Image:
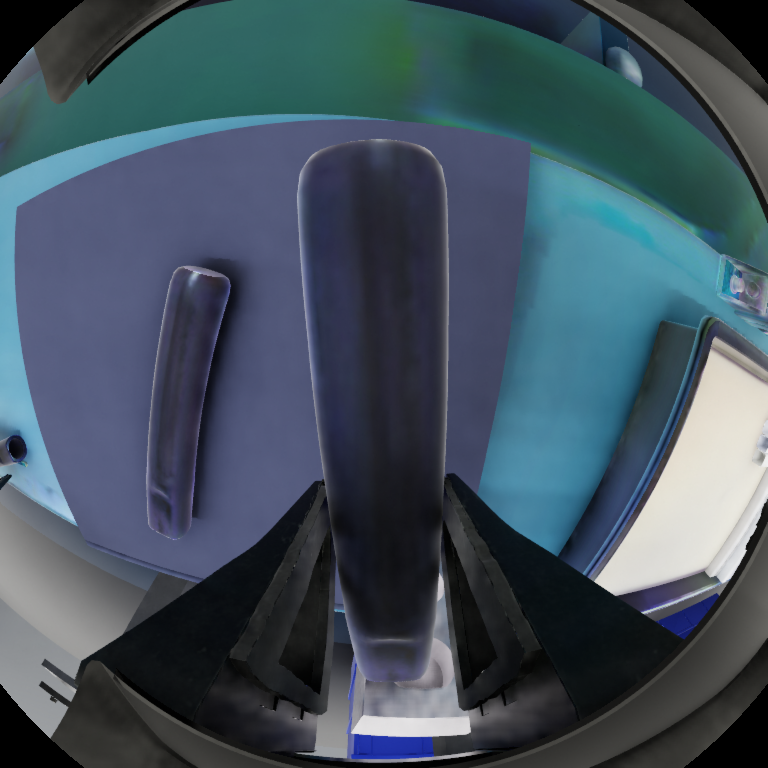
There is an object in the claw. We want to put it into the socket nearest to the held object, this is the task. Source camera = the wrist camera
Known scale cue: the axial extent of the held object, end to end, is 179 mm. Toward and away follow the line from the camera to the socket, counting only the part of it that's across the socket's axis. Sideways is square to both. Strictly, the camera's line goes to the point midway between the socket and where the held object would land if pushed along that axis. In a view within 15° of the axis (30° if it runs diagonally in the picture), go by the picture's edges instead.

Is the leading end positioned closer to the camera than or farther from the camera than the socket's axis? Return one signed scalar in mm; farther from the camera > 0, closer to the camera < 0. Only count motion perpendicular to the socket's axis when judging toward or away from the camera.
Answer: -8.0
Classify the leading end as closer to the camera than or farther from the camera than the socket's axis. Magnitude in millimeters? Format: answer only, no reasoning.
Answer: 8.0 mm closer
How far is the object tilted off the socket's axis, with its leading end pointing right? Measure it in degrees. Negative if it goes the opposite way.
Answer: 12
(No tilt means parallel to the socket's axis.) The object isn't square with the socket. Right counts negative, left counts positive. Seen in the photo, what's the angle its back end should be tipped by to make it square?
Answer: -12°
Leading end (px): (393, 656)
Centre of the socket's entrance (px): (421, 663)
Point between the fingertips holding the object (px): (385, 494)
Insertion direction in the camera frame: [-0.18, 0.93, 0.31]
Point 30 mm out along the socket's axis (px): (440, 635)
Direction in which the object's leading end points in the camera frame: [0.04, 0.95, 0.30]
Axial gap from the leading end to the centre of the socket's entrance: 7.9 mm
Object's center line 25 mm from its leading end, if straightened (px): (406, 632)
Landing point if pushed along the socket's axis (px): (389, 663)
